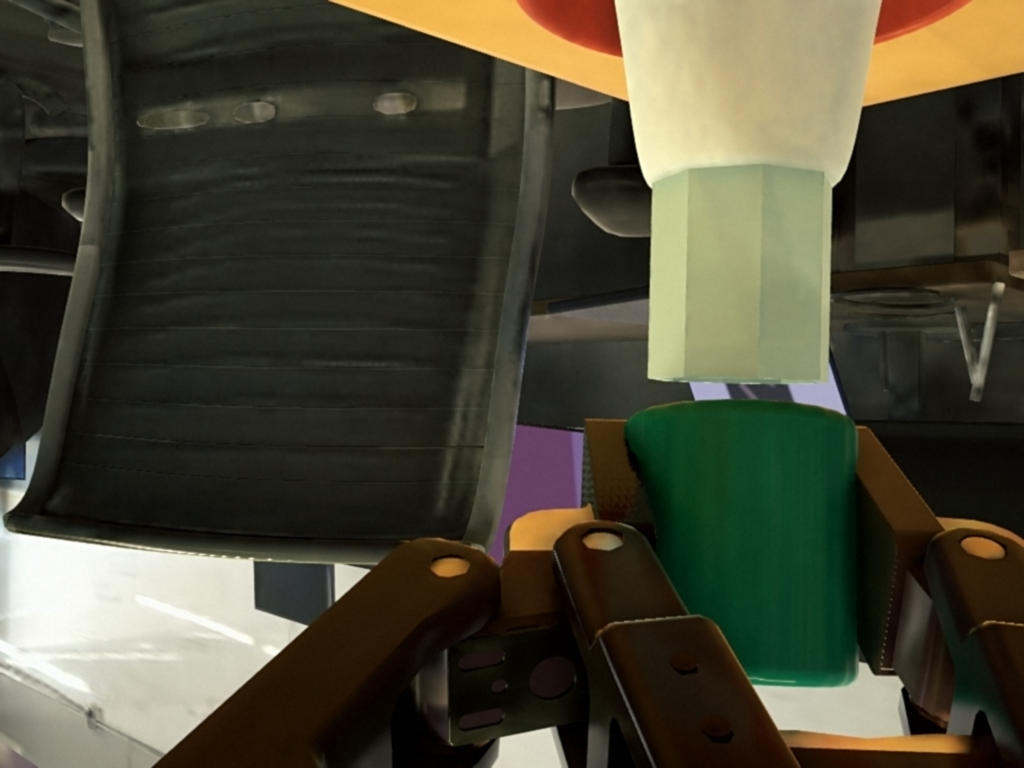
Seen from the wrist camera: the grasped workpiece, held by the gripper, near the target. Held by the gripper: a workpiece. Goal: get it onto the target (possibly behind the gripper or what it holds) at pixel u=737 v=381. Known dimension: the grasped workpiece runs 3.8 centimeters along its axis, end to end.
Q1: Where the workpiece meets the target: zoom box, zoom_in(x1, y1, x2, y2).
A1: zoom_in(540, 330, 940, 730)
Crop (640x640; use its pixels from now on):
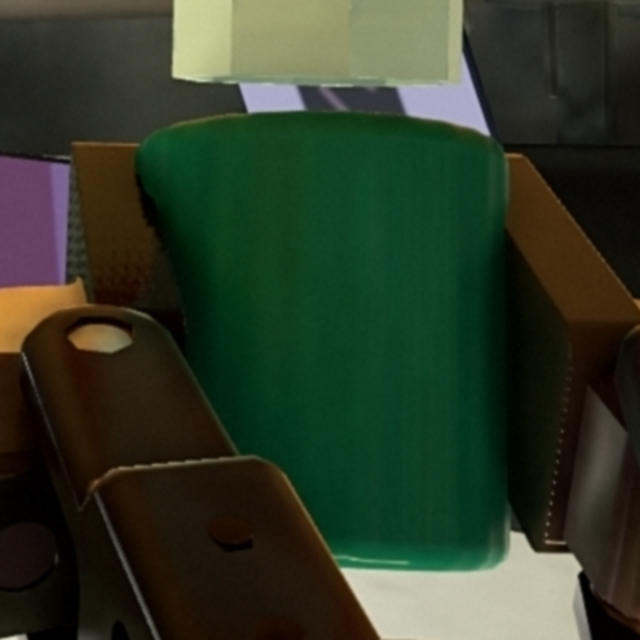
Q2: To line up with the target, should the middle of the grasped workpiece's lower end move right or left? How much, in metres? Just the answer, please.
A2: Left, 0.0002 m
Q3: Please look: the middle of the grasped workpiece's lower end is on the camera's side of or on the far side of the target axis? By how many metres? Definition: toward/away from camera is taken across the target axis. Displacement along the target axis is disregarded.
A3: Hard to tell from this view: somewhere between 0.0140 m to the camera's side and 0.0060 m to the far side. A closer look or another angle would help.
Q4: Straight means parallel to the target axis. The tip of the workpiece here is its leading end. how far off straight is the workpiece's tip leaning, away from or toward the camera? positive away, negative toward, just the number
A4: +11°
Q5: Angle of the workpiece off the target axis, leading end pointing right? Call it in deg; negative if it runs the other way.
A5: -1
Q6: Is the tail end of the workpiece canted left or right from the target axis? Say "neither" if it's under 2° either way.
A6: neither
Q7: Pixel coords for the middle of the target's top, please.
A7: [316, 81]
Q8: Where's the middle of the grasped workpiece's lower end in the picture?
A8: [316, 144]
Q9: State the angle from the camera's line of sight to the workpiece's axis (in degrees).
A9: 79°
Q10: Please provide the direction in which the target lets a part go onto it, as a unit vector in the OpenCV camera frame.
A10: [0.02, -1.00, 0.03]
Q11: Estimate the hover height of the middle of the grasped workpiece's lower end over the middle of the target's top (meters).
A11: 0.0064 m
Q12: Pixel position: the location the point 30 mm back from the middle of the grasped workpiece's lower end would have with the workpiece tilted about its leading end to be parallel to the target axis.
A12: [312, 460]
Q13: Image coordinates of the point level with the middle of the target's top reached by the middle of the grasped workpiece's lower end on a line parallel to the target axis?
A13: [317, 78]
